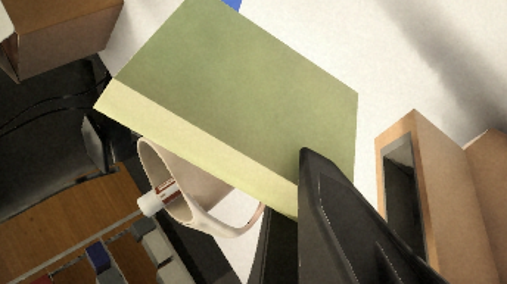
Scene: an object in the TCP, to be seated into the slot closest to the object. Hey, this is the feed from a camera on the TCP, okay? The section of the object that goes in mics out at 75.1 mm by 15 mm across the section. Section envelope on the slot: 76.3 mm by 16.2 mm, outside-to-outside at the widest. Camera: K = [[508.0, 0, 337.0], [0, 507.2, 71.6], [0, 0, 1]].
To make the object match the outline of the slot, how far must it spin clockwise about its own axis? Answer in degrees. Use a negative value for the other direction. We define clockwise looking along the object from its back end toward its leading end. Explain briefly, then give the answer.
Across its leading end, its midline runs from [331, 165] to [355, 142]
Matched to the slot, that would run from [331, 165] to [355, 143]
So it's rolled about 1° counterclockwise
Answer: +1
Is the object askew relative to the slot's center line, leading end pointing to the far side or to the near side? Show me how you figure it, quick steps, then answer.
If it were straight, the object would be seen about 63° from end-on
It's seen about 69° from end-on
Its back end leans 69 - 63 = 6° to the far side, so its leading end points to the near side
Answer: Near side
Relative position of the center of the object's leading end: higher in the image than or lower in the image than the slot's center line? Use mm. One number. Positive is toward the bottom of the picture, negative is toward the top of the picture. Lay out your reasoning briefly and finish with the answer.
Leading end at [343, 154], slot at [402, 212]
Gap along the axis ≈ 33.3 mm
Pushed straight in, it lands at [404, 199]
Its miss has a component of 11.2 px toward the top of the picture
Scale that way ≈ 2.59 px/mm
Offset = 11.2 / 2.59 = 4.3 mm
Answer: -4.3
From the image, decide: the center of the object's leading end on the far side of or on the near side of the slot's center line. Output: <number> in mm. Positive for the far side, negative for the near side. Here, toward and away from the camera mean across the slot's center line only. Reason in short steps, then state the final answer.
Leading end at [343, 154], slot at [402, 212]
Gap along the axis ≈ 33.3 mm
Pushed straight in, it lands at [404, 199]
Its miss has a component of 5.0 px to the far side
Scale that way ≈ 1.53 px/mm
Offset = 5.0 / 1.53 = 3.3 mm
Answer: +3.3
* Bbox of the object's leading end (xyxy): [322, 93, 358, 236]
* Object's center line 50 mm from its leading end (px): [231, 76]
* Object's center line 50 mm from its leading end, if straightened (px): [235, 74]
